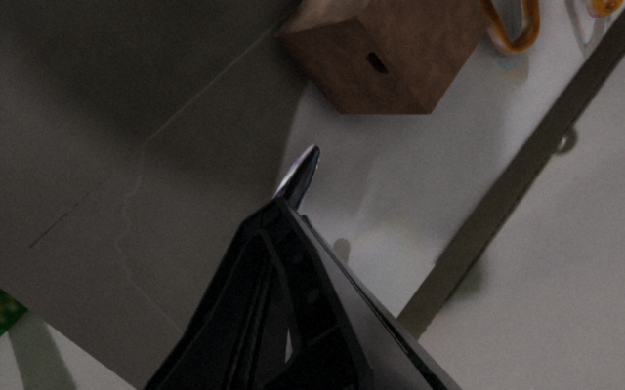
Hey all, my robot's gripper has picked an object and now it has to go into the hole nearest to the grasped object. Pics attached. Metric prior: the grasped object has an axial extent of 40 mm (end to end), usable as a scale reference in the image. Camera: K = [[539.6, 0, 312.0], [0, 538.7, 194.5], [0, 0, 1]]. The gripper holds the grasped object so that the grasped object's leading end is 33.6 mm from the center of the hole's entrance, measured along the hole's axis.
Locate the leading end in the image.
(313,147)
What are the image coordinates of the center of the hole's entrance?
(376,63)
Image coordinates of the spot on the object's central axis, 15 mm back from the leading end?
(291,190)
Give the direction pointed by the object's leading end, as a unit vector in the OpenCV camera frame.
[0.41, -0.80, 0.43]
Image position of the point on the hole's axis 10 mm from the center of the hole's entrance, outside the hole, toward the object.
(358,88)
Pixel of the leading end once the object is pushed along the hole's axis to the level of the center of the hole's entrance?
(377,60)
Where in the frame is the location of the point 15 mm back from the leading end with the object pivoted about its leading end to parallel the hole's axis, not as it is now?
(283,189)
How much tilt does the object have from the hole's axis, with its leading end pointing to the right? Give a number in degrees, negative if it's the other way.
-7
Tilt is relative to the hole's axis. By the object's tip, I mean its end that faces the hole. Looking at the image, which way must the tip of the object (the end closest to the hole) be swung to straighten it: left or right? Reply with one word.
right
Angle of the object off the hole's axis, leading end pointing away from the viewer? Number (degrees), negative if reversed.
+11
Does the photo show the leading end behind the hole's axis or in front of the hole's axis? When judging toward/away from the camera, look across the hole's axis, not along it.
In front
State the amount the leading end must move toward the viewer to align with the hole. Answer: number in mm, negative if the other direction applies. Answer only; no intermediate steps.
-1.9
